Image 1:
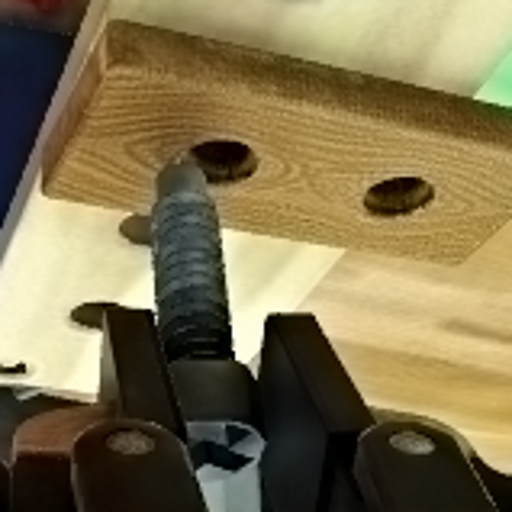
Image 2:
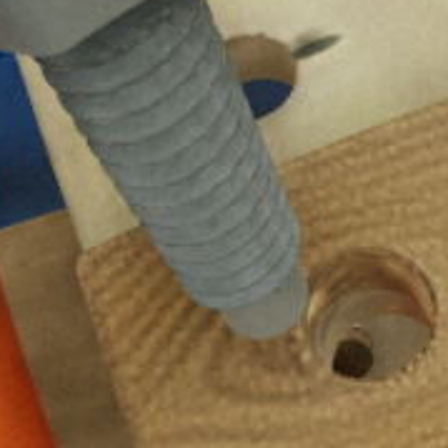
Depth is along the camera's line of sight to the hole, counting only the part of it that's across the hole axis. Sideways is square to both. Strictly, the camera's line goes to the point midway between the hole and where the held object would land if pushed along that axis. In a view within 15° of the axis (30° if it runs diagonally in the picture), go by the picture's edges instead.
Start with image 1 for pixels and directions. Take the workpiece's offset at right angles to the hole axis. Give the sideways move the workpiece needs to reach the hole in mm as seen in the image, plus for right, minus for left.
+7 mm
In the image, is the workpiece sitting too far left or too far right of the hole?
Left
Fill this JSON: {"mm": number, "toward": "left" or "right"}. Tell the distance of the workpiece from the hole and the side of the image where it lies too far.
{"mm": 7, "toward": "left"}
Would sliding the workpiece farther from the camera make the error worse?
No
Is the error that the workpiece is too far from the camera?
No
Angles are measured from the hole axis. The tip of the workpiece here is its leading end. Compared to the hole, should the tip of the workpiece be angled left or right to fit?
Right.
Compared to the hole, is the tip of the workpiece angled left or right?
Left.
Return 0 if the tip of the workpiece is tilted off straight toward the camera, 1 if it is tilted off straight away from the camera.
1
